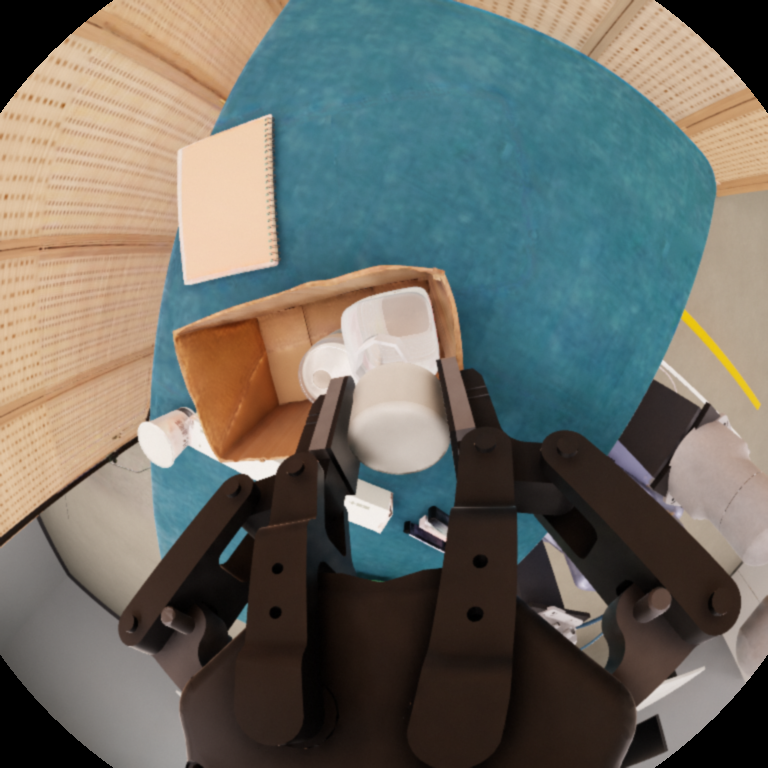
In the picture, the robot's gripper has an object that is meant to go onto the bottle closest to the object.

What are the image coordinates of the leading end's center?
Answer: (399, 400)
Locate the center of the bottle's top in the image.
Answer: (380, 368)
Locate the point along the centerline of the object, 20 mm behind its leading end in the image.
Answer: (398, 442)
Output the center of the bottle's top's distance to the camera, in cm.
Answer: 14.7 cm
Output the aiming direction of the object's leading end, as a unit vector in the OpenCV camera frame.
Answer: [0.04, -0.60, 0.80]
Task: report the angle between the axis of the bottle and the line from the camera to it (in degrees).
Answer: 18.0°
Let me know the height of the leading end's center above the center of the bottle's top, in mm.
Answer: 35.2 mm
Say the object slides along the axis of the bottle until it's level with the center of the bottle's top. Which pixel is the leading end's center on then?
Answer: (405, 371)
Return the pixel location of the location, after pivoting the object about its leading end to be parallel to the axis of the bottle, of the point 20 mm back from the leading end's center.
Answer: (393, 425)
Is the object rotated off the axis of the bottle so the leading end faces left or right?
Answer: Left
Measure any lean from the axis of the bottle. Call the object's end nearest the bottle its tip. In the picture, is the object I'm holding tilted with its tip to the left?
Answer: Yes
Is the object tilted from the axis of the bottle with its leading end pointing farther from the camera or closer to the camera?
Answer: Closer
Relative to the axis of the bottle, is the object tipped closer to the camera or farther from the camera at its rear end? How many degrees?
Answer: Farther, 15.9°
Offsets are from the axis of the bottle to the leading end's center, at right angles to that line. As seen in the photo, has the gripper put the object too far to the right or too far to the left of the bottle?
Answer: It has put it too far to the right.
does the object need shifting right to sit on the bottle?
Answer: no
